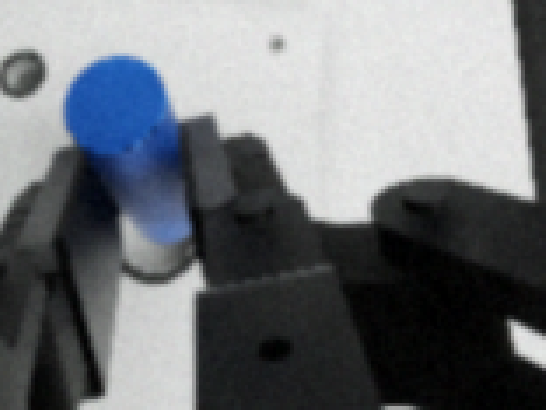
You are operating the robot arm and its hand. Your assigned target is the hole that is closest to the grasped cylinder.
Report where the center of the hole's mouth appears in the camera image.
(155, 229)
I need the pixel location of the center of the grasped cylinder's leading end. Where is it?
(166, 204)
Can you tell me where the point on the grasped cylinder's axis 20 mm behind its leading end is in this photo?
(149, 170)
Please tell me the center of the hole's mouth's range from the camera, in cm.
16.2 cm
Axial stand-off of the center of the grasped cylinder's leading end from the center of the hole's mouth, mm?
Hard to tell when looking along the axis: about 2 to 20 mm. A look from the side would help.
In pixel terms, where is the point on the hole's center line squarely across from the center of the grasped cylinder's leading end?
(150, 221)
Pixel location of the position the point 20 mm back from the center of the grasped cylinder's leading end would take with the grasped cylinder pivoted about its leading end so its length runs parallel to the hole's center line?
(155, 182)
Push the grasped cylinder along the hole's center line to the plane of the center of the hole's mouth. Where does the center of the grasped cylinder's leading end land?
(171, 213)
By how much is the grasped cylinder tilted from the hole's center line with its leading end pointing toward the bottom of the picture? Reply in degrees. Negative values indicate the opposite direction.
6
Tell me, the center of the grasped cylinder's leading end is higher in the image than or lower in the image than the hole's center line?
higher
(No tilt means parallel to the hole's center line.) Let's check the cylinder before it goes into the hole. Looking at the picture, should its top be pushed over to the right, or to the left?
Right
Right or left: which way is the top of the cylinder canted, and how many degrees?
Left, 3 degrees
